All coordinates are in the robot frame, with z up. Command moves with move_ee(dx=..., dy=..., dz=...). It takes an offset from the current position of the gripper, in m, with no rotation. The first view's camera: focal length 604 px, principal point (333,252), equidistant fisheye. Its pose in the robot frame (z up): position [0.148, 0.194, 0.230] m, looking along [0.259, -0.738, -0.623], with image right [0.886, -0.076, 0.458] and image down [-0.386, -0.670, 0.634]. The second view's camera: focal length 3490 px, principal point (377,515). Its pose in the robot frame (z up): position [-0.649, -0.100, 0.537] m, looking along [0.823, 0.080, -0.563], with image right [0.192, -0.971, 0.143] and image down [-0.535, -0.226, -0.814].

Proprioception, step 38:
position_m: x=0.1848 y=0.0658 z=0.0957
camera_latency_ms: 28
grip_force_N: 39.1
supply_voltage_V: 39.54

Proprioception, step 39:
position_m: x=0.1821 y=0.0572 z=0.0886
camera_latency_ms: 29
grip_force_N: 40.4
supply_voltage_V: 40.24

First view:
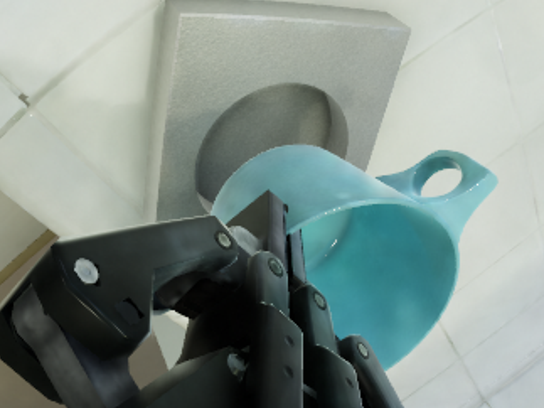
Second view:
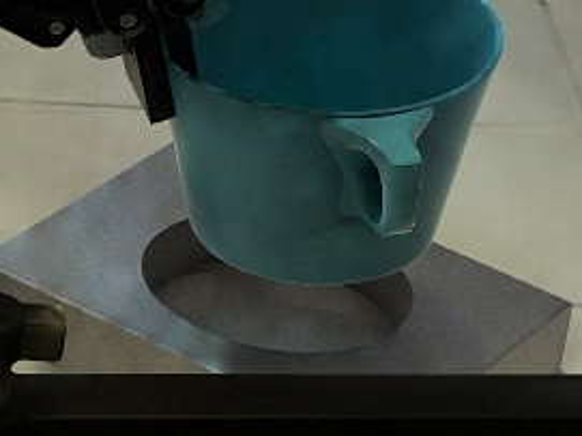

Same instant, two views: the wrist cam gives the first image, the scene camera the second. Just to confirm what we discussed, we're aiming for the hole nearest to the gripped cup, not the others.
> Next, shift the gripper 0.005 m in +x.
move_ee(dx=0.0050, dy=0.0000, dz=0.0000)
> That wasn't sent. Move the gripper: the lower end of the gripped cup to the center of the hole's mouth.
move_ee(dx=0.0083, dy=0.0086, dz=-0.0241)
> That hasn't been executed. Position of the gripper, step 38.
x=0.1848 y=0.0658 z=0.0957
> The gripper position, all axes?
x=0.1821 y=0.0572 z=0.0886
